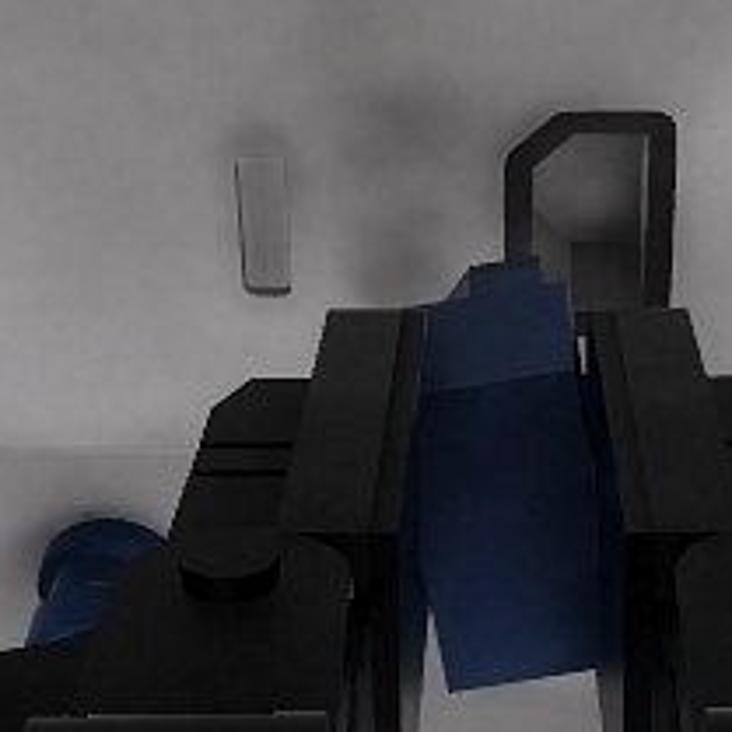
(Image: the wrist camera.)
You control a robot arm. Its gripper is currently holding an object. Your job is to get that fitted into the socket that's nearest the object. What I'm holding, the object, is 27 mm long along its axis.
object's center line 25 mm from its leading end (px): (509, 522)
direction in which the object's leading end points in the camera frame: [-0.02, -0.28, 0.96]
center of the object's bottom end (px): (508, 371)
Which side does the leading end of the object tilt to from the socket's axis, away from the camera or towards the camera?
away
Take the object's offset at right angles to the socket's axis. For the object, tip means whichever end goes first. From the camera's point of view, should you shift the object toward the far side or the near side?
The far side
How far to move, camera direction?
3.1 mm away from the camera.
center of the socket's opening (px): (589, 227)
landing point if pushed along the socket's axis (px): (514, 195)
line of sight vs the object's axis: 22.7 degrees
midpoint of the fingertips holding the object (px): (509, 482)
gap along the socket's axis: 24.3 mm
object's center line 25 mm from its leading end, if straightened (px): (499, 604)
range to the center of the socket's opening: 19.3 cm
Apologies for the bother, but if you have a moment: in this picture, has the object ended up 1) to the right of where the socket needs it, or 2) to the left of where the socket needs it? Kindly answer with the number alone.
2
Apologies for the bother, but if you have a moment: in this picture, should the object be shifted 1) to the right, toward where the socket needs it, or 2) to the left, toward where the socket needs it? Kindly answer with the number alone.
1
